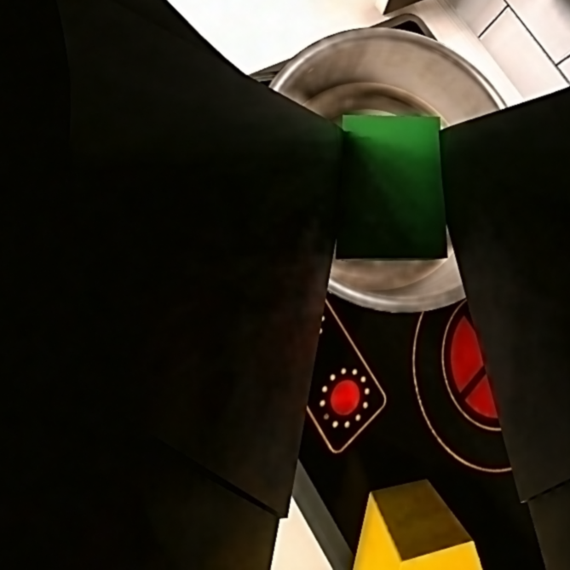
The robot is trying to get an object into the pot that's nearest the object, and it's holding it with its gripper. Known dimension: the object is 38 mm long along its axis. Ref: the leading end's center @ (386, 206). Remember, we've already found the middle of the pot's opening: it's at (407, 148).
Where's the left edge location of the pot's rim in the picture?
(259, 132)

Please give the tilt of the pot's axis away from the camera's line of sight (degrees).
28 degrees

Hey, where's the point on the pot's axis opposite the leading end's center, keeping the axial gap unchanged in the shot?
(416, 140)

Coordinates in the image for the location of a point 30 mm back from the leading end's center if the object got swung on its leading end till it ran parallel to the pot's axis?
(417, 187)

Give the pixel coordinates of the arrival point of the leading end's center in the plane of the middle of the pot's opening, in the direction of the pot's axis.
(378, 210)

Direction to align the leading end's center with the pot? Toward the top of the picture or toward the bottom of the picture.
up

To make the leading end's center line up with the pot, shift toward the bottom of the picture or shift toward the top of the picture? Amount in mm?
up, 26.2 mm

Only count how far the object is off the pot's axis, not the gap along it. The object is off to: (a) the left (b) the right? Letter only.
a

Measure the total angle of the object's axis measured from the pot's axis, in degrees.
15 degrees
